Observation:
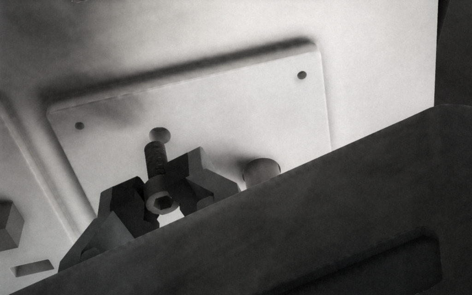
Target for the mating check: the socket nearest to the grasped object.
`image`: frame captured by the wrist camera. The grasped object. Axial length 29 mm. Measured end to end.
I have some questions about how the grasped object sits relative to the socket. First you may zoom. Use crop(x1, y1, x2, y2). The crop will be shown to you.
crop(80, 60, 230, 210)
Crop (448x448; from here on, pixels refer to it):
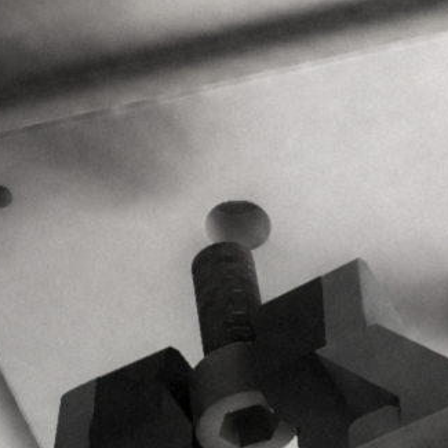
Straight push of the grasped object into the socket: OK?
Not yet. Tilt the grasped object's rear end 6 deg left and 5 deg toward the camera, pivoting on its leading end. Shift the grasped object 2 mm right and 4 mm away from the camera. Then slide it straight in.
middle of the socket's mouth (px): (237, 227)
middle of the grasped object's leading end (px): (222, 263)
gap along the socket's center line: 13 mm
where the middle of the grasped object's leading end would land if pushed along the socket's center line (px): (222, 205)
